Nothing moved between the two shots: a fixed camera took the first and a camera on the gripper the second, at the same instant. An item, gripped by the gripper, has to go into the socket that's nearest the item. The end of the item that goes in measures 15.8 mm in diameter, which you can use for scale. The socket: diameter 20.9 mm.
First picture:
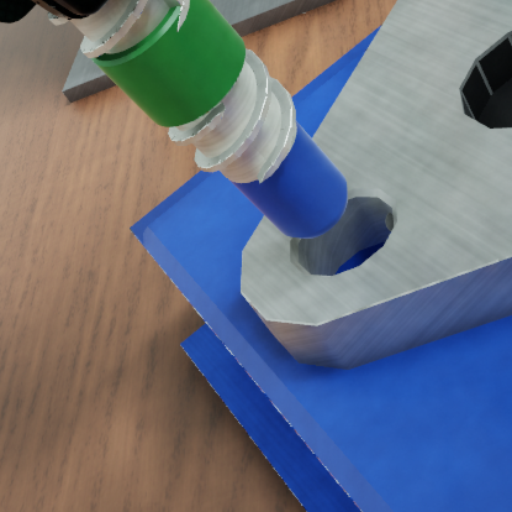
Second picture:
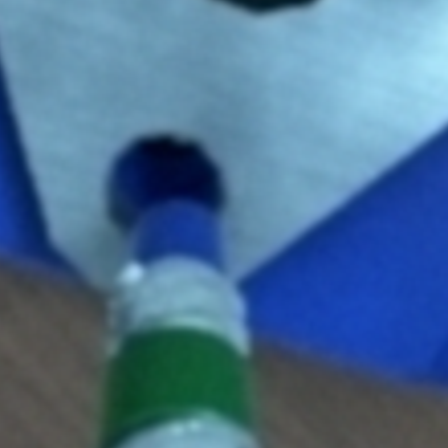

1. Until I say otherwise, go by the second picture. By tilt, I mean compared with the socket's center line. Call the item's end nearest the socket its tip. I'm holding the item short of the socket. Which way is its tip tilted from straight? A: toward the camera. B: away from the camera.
A

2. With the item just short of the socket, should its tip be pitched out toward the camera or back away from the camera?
Back away from the camera

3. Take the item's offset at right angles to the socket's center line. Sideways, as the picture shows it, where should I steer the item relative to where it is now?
Further left

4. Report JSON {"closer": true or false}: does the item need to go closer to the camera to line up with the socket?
{"closer": true}

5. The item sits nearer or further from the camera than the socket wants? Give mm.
Further, 3.2 mm.

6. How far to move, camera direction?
3.2 mm toward the camera.
